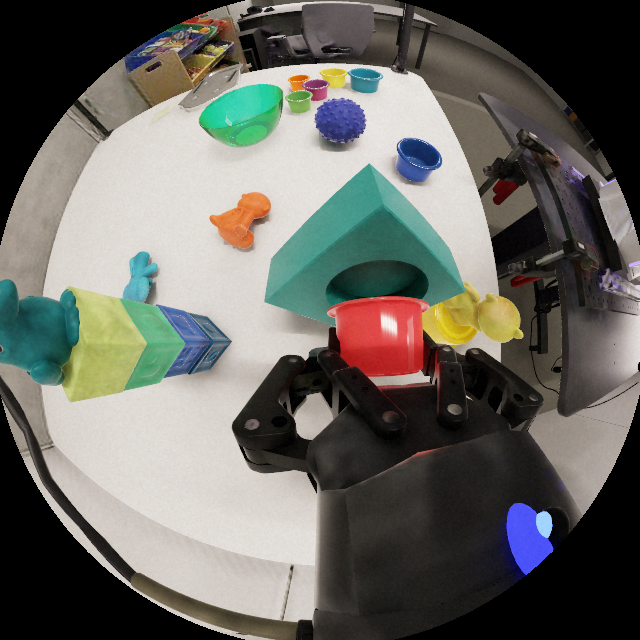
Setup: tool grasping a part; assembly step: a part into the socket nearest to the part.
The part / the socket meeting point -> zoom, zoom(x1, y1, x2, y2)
zoom(250, 180, 470, 400)
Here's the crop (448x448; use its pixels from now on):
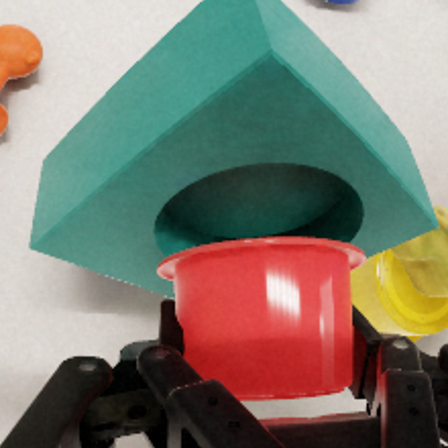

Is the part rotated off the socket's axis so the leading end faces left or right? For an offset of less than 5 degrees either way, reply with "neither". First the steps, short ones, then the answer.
Leading end at (261, 261)
30 mm back along its center line: (265, 351)
If it were straight, that would be at (270, 347)
The difference has a component of 5.5 px left
At about 3.1 px/mm, that's 5.5 / 3.1 = 1.8 mm
Its back end leans asin(1.8 / 30) = 3° that way, so its leading end points right
So: neither

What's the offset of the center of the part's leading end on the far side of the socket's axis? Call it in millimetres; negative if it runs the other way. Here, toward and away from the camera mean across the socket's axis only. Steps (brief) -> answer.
Leading end at (261, 261), socket at (260, 232)
Gap along the axis ≈ 11.5 mm
Pushed straight in, it lands at (257, 232)
Its miss has a component of 0.2 px away from the camera
Scale that way ≈ 1.49 px/mm
Offset = 0.2 / 1.49 = 0.1 mm
So: 0.1

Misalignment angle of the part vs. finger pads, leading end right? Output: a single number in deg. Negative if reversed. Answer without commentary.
0

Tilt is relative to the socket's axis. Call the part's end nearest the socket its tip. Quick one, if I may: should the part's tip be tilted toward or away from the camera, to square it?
Away

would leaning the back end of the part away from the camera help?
no
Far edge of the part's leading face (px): (265, 278)
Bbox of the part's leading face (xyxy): [157, 234, 364, 279]
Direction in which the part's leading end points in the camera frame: [-0.01, -0.99, 0.16]
